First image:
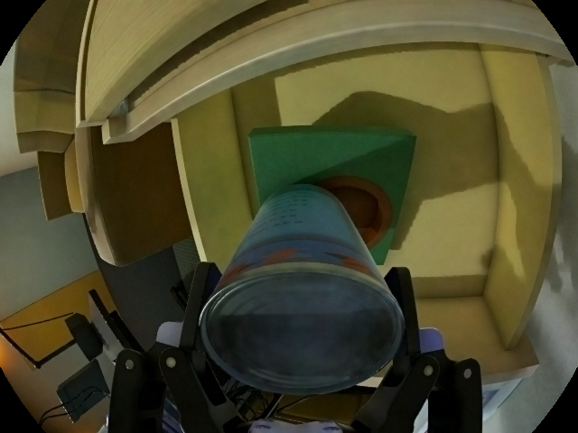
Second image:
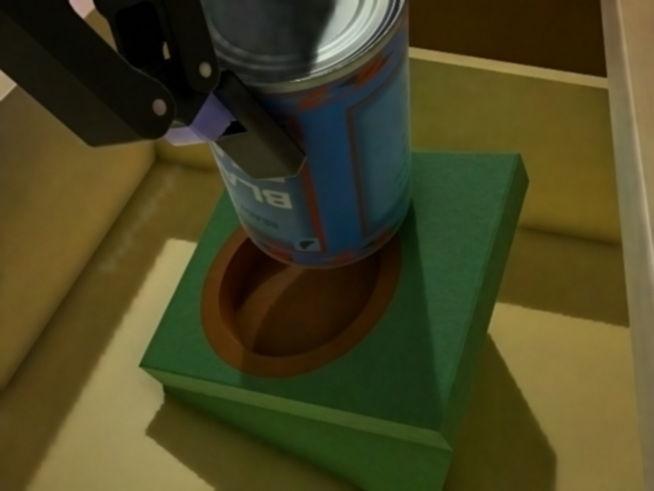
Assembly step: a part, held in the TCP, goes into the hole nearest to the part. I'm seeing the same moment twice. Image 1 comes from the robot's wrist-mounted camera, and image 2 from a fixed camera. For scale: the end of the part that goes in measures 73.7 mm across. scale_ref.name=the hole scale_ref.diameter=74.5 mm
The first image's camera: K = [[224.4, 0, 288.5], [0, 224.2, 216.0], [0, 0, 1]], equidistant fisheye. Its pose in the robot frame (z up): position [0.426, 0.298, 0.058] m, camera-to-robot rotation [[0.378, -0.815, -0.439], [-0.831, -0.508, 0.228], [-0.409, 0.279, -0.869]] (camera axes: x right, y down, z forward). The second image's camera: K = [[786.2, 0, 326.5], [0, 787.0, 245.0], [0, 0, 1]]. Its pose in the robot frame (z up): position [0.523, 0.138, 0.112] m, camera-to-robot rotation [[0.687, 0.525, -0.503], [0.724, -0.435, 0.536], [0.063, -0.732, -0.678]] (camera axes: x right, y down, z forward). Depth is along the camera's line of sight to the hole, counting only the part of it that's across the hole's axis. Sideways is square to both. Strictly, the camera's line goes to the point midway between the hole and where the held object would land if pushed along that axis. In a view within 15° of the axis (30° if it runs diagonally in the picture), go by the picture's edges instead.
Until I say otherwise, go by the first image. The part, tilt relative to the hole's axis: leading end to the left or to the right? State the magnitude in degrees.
3 degrees left
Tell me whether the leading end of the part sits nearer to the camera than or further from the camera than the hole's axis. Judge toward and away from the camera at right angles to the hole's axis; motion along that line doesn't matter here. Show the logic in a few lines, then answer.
The first image: leading end at [302, 230], hole at [341, 223]
The second image: leading end at [323, 191], hole at [296, 276]
Let g be the gap along the axis, d the offset away from the first image's camera, and s the offset to the right in the first image
s ≈ -32.3 mm
In the first image it looks -1.0 mm out along the axis: 0.65 g + 0.75 d + 0.1 s = -1.0
In the second image it looks 31.0 mm across the axis (right is positive): -0.67 d - 0.75 s = 31.0
Solving: g = 15.1 mm, d = -10.1 mm
So: Nearer
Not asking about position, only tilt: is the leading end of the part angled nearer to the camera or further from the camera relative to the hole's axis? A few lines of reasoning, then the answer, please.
Leading end at [302, 230]
50 mm back along its center line: [302, 263]
If it were straight, that would be at [301, 282]
The difference has a component of 15.8 px nearer to the camera
At about 1.02 px/mm, that's 15.8 / 1.02 = 15.5 mm
Its back end leans asin(15.5 / 50) = 18° that way, so its leading end points further from the camera
So: Further
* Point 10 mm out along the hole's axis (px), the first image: [342, 231]
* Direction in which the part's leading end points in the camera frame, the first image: [0.06, -0.33, 0.94]
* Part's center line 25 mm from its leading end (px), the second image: [316, 157]
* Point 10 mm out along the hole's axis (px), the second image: [286, 263]
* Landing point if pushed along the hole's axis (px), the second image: [337, 212]
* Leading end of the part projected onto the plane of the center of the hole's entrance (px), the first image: [302, 217]
